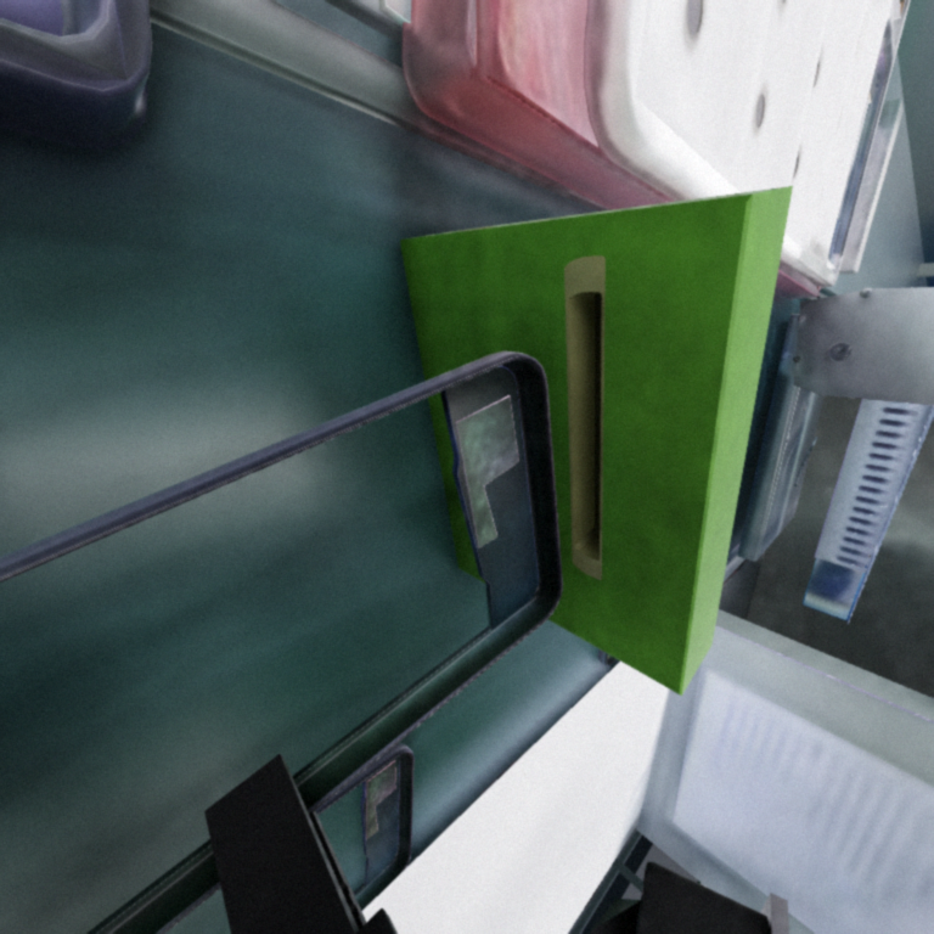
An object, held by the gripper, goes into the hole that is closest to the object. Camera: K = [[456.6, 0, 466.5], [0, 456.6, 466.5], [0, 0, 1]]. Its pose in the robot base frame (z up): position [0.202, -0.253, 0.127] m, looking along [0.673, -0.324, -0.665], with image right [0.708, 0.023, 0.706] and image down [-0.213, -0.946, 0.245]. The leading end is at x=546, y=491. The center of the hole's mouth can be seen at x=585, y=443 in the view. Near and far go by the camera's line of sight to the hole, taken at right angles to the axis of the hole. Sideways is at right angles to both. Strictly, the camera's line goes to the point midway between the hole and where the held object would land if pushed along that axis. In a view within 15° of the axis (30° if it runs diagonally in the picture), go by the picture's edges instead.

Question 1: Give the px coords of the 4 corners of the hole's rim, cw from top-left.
x=567, y=292, x=601, y=291, x=599, y=561, x=574, y=550

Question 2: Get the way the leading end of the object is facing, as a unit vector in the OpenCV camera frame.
[0.78, -0.43, 0.45]

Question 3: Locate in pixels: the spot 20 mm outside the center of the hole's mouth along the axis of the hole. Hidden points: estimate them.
x=541, y=475

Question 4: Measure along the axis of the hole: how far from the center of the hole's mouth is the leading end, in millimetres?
20 mm

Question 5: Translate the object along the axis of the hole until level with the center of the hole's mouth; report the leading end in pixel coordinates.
x=589, y=459

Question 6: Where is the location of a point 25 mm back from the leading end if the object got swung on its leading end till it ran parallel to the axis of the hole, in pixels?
x=478, y=542

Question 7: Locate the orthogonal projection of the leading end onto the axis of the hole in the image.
x=542, y=474

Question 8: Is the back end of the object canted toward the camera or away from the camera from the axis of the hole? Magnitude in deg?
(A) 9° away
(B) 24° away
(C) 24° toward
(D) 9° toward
A

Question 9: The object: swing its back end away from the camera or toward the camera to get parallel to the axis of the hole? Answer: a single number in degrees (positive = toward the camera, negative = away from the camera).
+9

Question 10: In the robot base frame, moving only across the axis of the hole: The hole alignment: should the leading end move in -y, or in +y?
+y

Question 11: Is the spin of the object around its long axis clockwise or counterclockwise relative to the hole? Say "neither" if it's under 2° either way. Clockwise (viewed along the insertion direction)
neither

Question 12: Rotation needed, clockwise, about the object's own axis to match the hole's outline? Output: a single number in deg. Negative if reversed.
-1

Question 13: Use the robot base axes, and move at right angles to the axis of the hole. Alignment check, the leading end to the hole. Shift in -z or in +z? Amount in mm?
1 mm -z

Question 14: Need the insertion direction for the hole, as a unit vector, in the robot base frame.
[0.98, 0.22, 0.00]

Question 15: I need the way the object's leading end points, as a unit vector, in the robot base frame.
[0.95, 0.28, 0.15]

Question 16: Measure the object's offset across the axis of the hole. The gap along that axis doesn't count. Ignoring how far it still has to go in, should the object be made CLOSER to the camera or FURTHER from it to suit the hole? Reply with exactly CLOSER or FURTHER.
CLOSER

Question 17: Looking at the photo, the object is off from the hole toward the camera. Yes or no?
No

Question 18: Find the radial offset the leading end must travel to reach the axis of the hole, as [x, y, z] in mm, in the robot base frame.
[-1.0, 4.4, -1.0]
